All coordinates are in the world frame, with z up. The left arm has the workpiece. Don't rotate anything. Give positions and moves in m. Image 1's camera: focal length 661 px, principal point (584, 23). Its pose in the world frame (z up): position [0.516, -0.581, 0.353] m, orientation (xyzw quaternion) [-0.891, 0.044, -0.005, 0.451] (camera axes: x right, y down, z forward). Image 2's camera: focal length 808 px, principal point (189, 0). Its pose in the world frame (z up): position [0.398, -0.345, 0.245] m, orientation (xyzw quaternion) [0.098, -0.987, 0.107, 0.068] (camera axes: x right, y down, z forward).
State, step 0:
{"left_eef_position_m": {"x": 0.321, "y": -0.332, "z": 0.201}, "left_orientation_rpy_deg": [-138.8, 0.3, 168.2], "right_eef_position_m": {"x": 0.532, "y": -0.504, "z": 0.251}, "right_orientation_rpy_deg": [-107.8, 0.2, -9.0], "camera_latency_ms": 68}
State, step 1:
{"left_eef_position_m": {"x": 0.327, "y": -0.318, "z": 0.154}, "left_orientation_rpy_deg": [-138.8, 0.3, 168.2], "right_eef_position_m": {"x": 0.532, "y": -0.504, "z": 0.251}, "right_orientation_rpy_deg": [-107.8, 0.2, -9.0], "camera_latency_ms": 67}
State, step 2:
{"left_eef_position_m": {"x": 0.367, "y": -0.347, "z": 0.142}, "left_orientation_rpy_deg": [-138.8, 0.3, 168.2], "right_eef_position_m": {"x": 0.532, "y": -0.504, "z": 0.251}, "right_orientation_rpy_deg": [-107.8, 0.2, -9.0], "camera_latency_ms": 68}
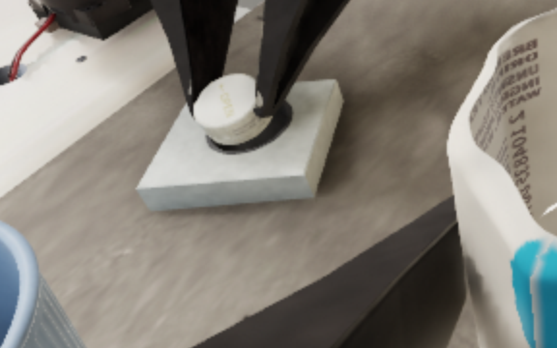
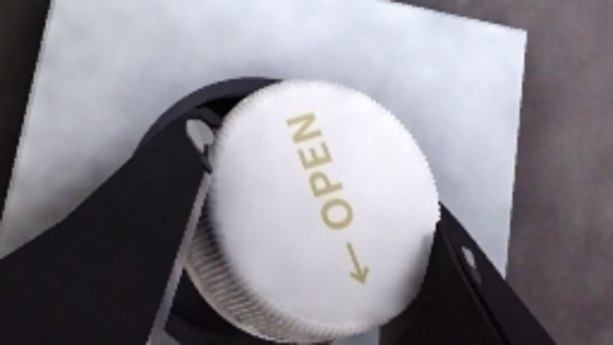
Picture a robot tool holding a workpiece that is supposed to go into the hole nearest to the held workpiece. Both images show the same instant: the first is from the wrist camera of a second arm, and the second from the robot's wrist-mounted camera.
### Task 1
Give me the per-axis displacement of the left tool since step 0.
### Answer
{"x": 0.046, "y": -0.015, "z": -0.059}
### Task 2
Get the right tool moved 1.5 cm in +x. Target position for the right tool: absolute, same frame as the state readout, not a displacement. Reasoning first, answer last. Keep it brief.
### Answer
Now at {"x": 0.532, "y": -0.504, "z": 0.251}
Move by {"x": 0.015, "y": 0.000, "z": 0.000}
x: 0.532 + 0.015 = 0.547
y: -0.504 + 0.000 = -0.504
z: 0.251 + 0.000 = 0.251
Final answer: {"x": 0.547, "y": -0.504, "z": 0.251}
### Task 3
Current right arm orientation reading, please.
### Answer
[-107.8, 0.2, -9.0]
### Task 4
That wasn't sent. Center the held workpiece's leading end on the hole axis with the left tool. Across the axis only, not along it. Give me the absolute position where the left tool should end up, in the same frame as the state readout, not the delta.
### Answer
{"x": 0.369, "y": -0.347, "z": 0.142}
